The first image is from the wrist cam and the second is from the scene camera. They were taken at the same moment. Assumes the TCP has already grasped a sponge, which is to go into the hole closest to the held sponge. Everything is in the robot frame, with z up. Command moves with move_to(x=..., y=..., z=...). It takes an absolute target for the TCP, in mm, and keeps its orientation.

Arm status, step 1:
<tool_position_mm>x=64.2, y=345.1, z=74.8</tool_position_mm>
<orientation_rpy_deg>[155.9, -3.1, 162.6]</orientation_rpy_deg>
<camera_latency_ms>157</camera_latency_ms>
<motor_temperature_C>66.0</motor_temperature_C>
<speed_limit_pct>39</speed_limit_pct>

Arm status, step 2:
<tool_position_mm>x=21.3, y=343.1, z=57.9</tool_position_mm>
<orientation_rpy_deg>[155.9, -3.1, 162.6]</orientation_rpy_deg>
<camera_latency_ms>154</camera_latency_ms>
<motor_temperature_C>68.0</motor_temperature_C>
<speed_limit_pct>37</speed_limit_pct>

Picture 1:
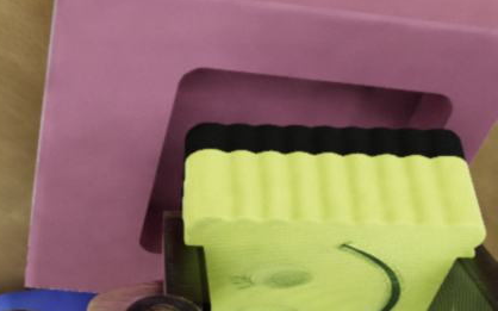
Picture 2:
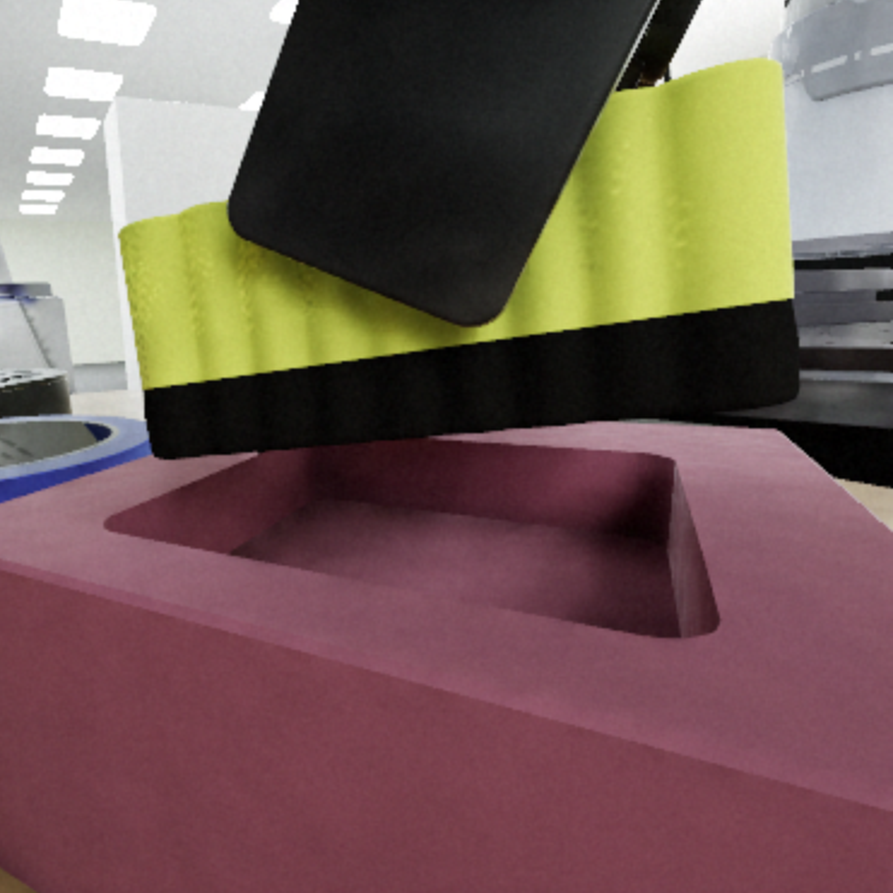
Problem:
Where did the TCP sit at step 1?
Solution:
x=64.2, y=345.1, z=74.8
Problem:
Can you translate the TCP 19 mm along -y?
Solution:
move_to(x=21.3, y=324.1, z=57.9)
